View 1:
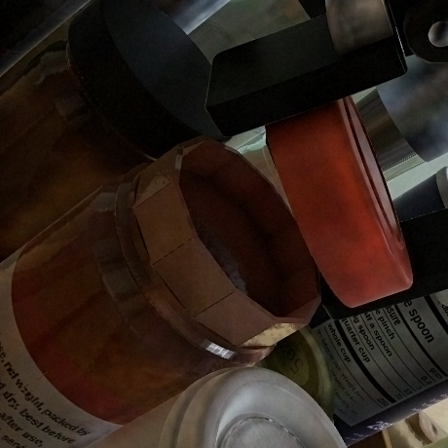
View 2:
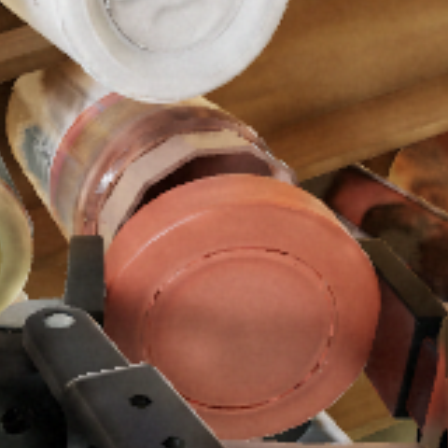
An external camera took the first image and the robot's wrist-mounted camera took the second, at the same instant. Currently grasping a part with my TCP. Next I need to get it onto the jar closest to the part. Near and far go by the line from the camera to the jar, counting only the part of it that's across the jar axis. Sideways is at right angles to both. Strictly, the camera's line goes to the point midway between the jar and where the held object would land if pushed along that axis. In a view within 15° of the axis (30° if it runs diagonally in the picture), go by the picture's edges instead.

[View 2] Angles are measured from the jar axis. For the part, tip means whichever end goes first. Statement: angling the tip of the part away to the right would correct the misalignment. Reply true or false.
false

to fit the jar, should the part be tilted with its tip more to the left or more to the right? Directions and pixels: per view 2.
left

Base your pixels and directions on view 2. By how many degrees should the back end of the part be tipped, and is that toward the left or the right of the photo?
11°, toward the right.

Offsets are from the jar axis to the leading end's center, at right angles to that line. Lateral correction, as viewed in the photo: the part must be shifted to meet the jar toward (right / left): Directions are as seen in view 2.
Right

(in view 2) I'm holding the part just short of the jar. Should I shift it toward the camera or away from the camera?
I should shift it toward the camera.

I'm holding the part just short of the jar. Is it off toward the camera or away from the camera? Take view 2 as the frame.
It's off away from the camera.
